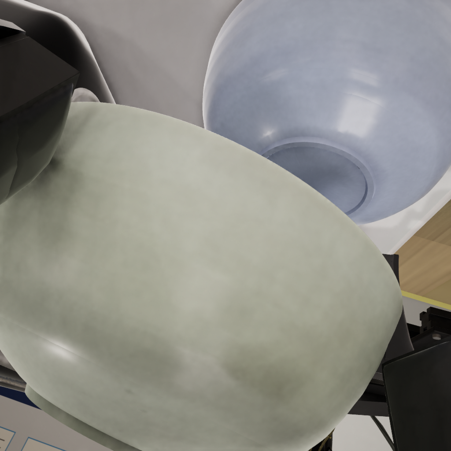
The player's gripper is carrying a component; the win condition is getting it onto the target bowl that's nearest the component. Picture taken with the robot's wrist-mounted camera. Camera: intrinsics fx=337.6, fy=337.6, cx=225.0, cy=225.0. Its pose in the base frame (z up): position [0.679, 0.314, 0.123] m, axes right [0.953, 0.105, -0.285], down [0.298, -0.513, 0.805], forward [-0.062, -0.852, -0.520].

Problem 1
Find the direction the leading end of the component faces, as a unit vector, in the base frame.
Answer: [0.11, 0.06, -0.99]

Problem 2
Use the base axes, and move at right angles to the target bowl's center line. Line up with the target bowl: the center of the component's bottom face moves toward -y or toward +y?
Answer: -y

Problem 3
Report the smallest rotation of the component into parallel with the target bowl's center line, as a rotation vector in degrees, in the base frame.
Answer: [-4, 6, 0]

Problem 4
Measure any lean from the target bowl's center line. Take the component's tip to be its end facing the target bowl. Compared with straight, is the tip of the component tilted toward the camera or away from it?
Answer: The tip is tilted 3° toward the camera.

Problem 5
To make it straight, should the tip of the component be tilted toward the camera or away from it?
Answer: The tip should be tilted 3° away from the camera.

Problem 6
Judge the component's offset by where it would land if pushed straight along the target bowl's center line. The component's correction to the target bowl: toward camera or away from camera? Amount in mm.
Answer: Away from camera, 6.6 mm.

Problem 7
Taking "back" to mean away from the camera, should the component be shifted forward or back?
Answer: back

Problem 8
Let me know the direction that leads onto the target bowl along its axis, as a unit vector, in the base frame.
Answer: [0.00, 0.00, -1.00]

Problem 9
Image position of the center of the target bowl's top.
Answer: (308, 188)

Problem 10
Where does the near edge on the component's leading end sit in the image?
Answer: (192, 118)

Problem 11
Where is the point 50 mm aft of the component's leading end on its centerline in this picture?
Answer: (124, 402)

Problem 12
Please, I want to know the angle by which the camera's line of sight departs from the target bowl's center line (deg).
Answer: 49 degrees

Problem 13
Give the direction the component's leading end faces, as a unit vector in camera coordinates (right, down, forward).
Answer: [0.40, -0.80, 0.45]

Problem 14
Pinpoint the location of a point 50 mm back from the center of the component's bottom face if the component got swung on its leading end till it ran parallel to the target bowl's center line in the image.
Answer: (141, 409)

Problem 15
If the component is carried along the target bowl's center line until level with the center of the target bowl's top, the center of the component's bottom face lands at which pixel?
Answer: (237, 158)

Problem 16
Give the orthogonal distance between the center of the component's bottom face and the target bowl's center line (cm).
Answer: 3.43 cm
